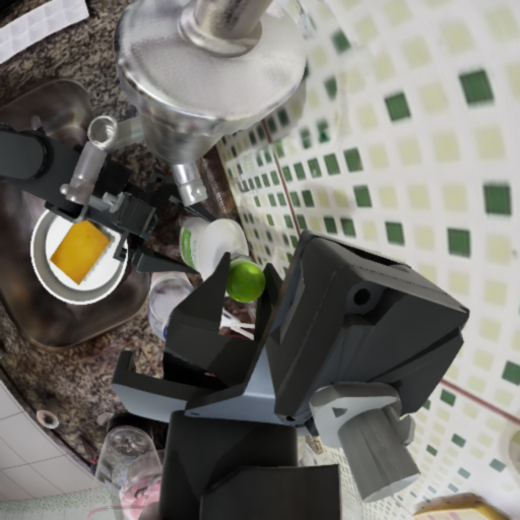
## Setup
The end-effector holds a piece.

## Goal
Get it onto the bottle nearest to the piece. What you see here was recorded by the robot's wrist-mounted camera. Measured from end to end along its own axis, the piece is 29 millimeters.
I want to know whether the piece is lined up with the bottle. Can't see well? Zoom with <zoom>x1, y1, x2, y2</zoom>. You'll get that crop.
<zoom>170, 230, 280, 340</zoom>
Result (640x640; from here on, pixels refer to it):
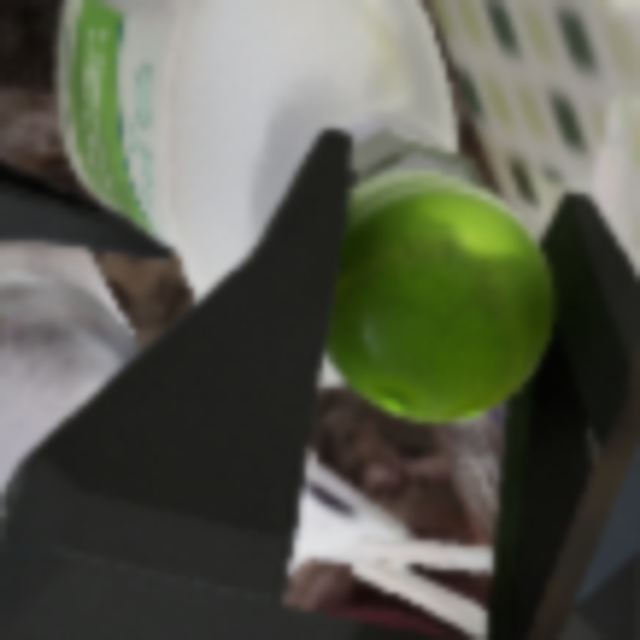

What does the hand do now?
Swing the piece's tail end 12 degrees to the right and 6 degrees toward the bottom of the picture, pivoting on its leading end. Move the piece 5.0 mm to the right and 4.2 mm toward the top of the picture. Then slide it straight on.
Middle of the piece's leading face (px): (412, 279)
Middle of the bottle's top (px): (420, 223)
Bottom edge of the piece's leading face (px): (416, 386)
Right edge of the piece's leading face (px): (520, 271)
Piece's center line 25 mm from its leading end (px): (441, 310)
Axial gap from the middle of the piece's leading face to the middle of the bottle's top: 11.5 mm
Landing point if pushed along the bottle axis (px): (383, 258)
